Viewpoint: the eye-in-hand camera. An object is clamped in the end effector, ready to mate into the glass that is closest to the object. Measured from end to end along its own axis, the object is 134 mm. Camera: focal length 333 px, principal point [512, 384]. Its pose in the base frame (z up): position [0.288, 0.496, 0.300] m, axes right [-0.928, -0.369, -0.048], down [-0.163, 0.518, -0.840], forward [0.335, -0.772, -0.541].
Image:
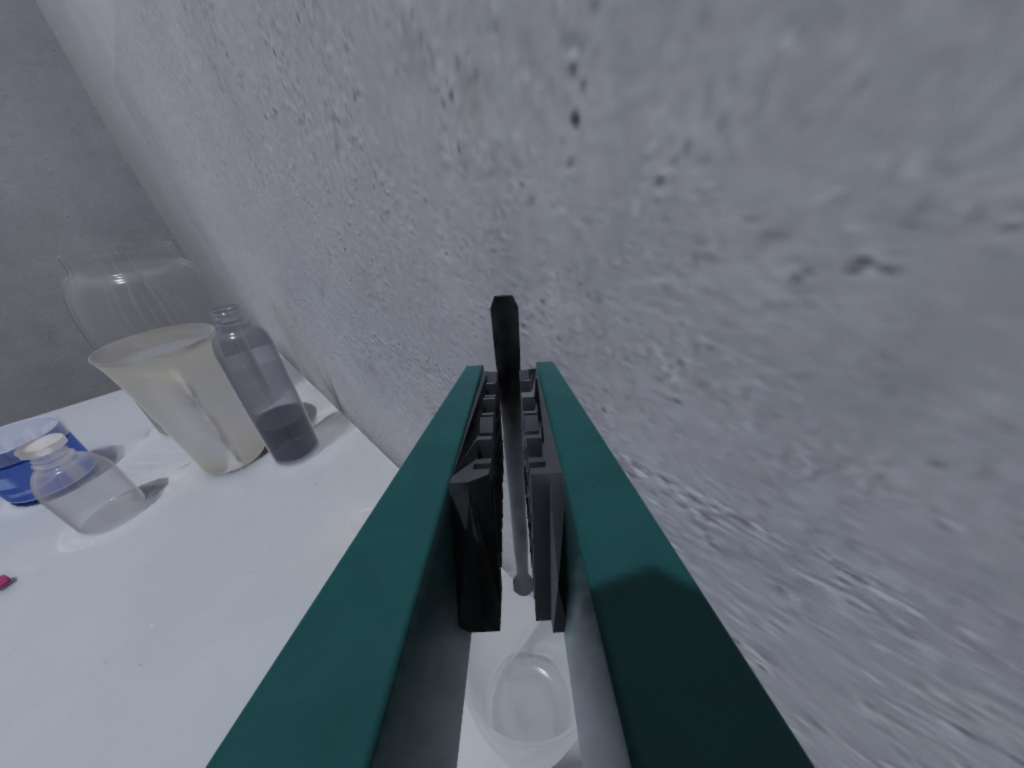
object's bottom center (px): [524, 594]
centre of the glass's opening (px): [528, 642]
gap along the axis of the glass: 33.3 mm
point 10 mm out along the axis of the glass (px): [527, 632]
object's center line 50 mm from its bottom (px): [519, 528]
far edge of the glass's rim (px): [524, 571]
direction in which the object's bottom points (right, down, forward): [0.05, 0.82, 0.57]
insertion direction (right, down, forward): [0.05, 0.84, 0.54]

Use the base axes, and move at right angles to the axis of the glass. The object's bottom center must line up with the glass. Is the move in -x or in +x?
-x
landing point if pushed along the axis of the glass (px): [525, 628]

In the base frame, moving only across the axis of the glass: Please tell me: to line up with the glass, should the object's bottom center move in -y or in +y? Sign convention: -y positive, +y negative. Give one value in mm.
-4.7

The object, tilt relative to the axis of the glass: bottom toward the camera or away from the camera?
away

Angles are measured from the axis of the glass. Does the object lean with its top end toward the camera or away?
toward

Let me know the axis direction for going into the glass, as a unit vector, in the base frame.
[0.00, 0.00, -1.00]

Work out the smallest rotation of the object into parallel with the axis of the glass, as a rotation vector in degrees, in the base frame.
[2, 0, 0]
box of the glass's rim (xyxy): [458, 572, 599, 741]

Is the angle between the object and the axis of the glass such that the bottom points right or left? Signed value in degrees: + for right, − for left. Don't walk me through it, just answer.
0

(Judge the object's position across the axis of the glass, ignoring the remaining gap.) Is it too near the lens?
No

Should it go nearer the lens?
Yes
